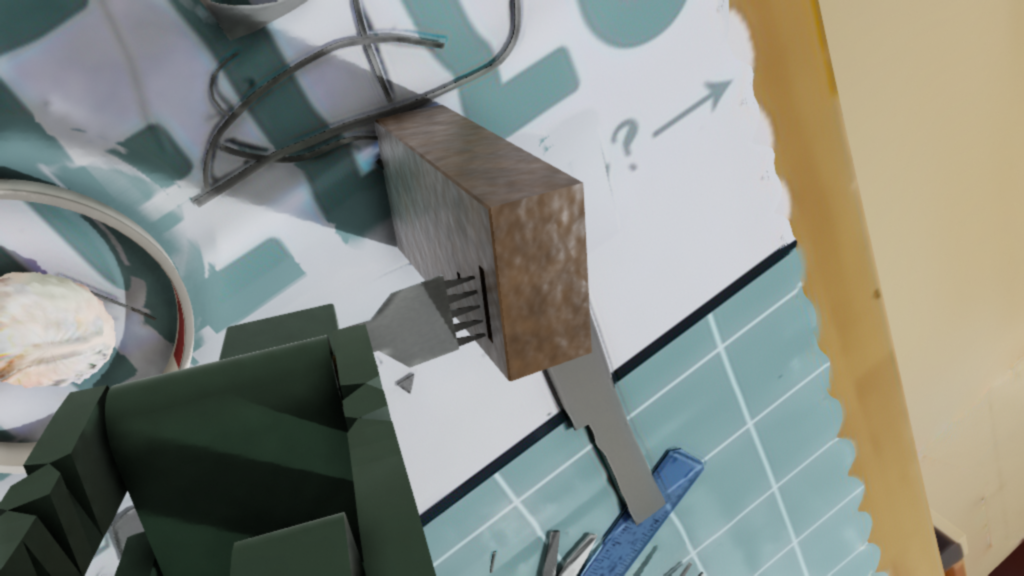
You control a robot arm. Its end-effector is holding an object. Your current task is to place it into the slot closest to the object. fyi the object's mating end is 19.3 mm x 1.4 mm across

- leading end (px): [480, 305]
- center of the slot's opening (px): [486, 305]
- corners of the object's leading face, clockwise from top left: [472, 275], [474, 275], [488, 335], [486, 334]
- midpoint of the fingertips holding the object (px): [292, 364]
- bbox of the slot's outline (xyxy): [478, 264, 493, 343]
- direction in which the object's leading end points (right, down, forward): [0.90, -0.27, 0.35]
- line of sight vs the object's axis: 72°
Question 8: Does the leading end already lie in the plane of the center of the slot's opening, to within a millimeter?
yes
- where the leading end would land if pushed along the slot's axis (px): [482, 304]
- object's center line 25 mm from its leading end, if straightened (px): [384, 335]
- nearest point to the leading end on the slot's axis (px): [484, 305]
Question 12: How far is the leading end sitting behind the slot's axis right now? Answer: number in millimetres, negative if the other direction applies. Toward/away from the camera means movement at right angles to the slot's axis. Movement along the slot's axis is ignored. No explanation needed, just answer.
3.1
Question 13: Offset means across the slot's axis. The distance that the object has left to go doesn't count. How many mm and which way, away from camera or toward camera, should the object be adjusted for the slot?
3.1 mm toward the camera.
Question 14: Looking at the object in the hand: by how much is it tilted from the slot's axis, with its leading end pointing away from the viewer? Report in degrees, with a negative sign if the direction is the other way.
1
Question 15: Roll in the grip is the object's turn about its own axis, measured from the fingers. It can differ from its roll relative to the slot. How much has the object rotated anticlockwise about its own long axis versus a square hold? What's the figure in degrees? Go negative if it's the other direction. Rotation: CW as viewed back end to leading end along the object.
13
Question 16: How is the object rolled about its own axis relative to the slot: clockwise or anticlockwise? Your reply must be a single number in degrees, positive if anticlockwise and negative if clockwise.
18
